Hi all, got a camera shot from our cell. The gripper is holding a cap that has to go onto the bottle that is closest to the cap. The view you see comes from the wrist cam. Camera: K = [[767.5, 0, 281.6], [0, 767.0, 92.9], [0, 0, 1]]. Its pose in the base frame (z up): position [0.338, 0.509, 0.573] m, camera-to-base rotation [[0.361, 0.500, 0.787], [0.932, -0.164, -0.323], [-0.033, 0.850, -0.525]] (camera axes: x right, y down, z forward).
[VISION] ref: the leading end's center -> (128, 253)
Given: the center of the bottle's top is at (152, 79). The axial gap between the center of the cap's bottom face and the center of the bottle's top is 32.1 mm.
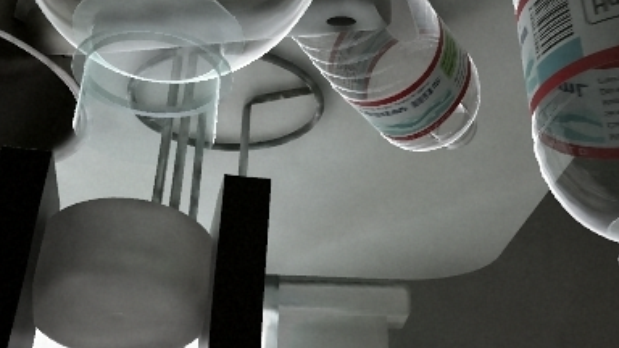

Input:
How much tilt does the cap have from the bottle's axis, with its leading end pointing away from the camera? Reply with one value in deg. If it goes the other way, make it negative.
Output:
15

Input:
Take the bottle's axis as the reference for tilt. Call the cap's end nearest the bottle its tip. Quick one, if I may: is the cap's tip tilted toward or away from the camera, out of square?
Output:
Away

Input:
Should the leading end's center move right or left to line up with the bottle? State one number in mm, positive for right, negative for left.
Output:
-0.1

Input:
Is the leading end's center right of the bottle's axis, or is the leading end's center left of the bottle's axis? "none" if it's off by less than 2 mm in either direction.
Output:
none

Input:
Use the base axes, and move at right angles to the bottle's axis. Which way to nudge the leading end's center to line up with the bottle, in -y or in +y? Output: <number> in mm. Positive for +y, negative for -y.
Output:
-0.1

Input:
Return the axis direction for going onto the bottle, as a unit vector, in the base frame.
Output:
[0.00, 0.00, -1.00]

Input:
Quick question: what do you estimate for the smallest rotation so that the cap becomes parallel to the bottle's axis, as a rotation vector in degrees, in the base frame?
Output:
[8, 13, 0]

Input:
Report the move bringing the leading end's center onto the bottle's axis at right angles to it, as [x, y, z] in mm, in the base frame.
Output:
[-0.1, -0.1, 0.0]

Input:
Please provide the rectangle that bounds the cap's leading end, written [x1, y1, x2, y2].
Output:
[38, 197, 217, 300]

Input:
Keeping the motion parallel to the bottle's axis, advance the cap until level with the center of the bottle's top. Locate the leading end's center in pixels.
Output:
(153, 79)
